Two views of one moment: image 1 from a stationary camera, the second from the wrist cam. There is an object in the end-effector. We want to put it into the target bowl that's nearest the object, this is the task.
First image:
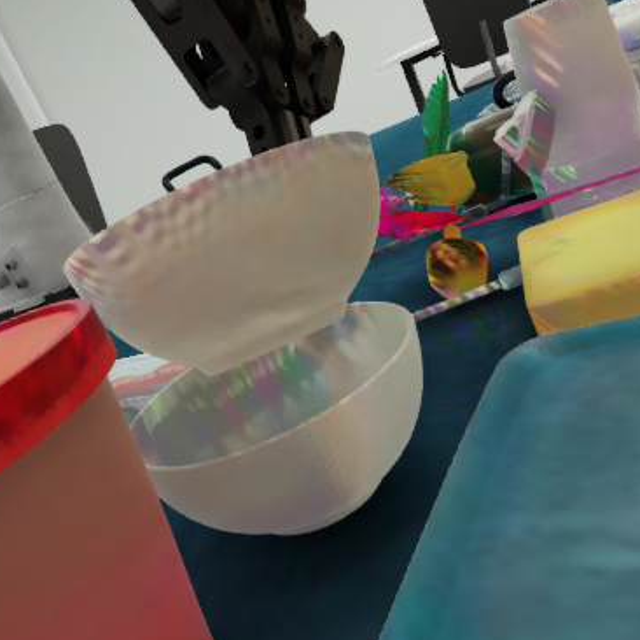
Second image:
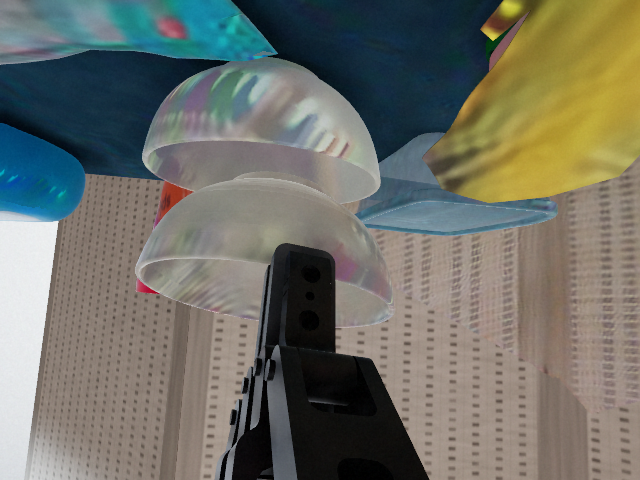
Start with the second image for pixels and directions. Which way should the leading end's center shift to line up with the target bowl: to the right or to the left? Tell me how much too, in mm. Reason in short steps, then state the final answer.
Leading end at [284, 198], target bowl at [265, 180]
Gap along the axis ≈ 9.4 mm
Pushed straight in, it lands at [285, 181]
Its miss has a component of 19.9 px to the right
Scale that way ≈ 1.87 px/mm
Offset = 19.9 / 1.87 = 10.6 mm
=> left, 10.6 mm
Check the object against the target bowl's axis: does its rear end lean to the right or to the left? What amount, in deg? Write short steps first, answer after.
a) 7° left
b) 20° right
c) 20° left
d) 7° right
Leading end at [284, 198]
30 mm back along its center line: [274, 250]
If it were straight, that would be at [280, 254]
The difference has a component of 6.8 px to the left
At about 1.94 px/mm, that's 6.8 / 1.94 = 3.5 mm
Its rear end leans asin(3.5 / 30) = 7° that way, so its leading end points to the right
=> a
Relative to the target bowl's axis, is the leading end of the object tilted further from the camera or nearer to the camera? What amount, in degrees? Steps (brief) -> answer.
If it were straight, the object would be seen about 78° from end-on
It's seen about 63° from end-on
Its rear end leans 78 - 63 = 15° nearer to the camera, so its leading end points further from the camera
=> further, 15°
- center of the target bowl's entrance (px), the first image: [262, 376]
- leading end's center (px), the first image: [277, 347]
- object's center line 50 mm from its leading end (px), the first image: [220, 225]
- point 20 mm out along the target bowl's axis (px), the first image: [240, 331]
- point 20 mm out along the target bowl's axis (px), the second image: [262, 217]
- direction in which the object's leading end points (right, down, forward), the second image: [0.14, -0.92, 0.38]
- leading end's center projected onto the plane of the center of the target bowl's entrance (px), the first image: [287, 368]
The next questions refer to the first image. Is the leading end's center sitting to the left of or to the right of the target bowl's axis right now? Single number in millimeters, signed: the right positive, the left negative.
+9.8
